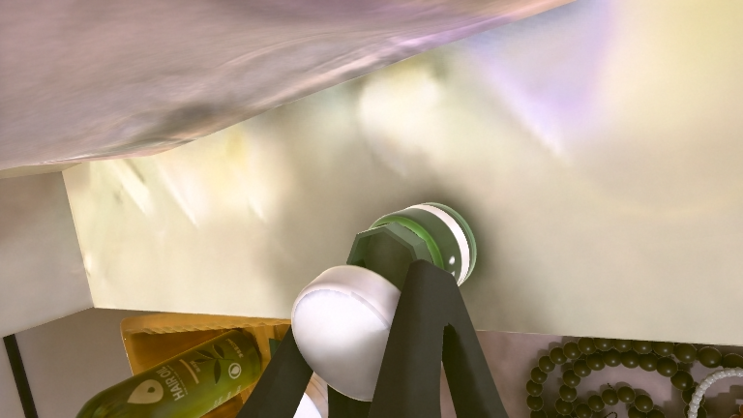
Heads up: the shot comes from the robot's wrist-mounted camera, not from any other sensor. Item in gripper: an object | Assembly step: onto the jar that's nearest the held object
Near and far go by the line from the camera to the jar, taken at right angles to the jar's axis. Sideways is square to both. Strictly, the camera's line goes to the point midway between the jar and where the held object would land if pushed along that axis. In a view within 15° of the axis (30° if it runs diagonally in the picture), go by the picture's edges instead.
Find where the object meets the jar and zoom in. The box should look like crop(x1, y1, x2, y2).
crop(290, 168, 540, 418)
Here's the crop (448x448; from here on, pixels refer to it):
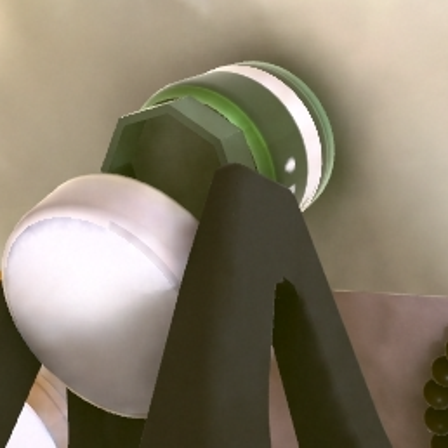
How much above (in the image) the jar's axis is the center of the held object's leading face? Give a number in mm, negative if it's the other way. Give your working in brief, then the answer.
Leading end at (133, 277), jar at (167, 187)
Gap along the axis ≈ 16.9 mm
Pushed straight on, it lands at (202, 236)
Its miss has a component of 60.0 px toward the bottom of the picture
Scale that way ≈ 6.65 px/mm
Offset = 60.0 / 6.65 = 9.0 mm
=> -9.0
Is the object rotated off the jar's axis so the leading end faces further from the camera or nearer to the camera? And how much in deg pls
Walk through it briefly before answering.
Leading end at (133, 277)
10 mm back along its center line: (92, 319)
If it were straight, that would be at (85, 306)
The difference has a component of 0.0 px nearer to the camera
At about 5.27 px/mm, that's 0.0 / 5.27 = 0.0 mm
Its tail end leans asin(0.0 / 10) = 0° that way
=> 0 degrees
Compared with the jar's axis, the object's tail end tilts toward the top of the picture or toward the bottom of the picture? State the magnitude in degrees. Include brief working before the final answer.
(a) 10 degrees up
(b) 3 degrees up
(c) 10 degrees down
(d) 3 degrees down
Leading end at (133, 277)
10 mm back along its center line: (92, 319)
If it were straight, that would be at (85, 306)
The difference has a component of 14.6 px toward the bottom of the picture
At about 8.04 px/mm, that's 14.6 / 8.04 = 1.8 mm
Its tail end leans asin(1.8 / 10) = 10° that way, so its leading end points toward the top of the picture
=> c
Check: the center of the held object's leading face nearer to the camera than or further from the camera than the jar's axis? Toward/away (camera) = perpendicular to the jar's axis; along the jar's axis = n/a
nearer
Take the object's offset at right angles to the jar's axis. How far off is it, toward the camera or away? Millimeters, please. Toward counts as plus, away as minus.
+1.5 mm
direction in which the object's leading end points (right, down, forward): [0.51, -0.34, 0.79]
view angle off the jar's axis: 41 degrees
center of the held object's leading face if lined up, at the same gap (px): (96, 222)
